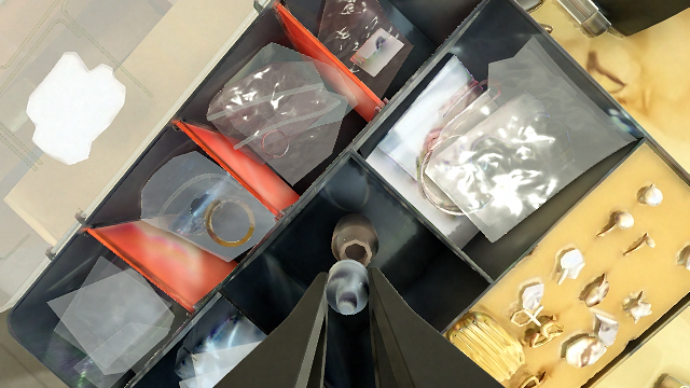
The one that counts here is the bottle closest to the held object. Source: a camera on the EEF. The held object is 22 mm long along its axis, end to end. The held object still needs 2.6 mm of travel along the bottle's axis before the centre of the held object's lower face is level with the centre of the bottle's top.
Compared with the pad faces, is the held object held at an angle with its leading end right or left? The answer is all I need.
right
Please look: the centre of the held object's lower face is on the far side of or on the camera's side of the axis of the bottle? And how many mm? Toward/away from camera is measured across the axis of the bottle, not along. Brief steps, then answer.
Leading end at x=348, y=279, bottle at x=355, y=255
Gap along the axis ≈ 2.6 mm
Pushed straight on, it lands at x=349, y=277
Its miss has a component of 22.2 px away from the camera
Scale that way ≈ 2.43 px/mm
Offset = 22.2 / 2.43 = 9.1 mm
So: far side, 9.1 mm
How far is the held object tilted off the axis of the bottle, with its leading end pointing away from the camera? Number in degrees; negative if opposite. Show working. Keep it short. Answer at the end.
Leading end at x=348, y=279
20 mm back along its center line: x=347, y=304
If it were straight, that would be at x=347, y=304
The difference has a component of 0.3 px towards the camera
At about 2.98 px/mm, that's 0.3 / 2.98 = 0.1 mm
Its rear end leans asin(0.1 / 20) = 0° that way
So: 0
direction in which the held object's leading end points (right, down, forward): [0.04, -0.09, 1.00]
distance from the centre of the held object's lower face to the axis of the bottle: 9.4 mm
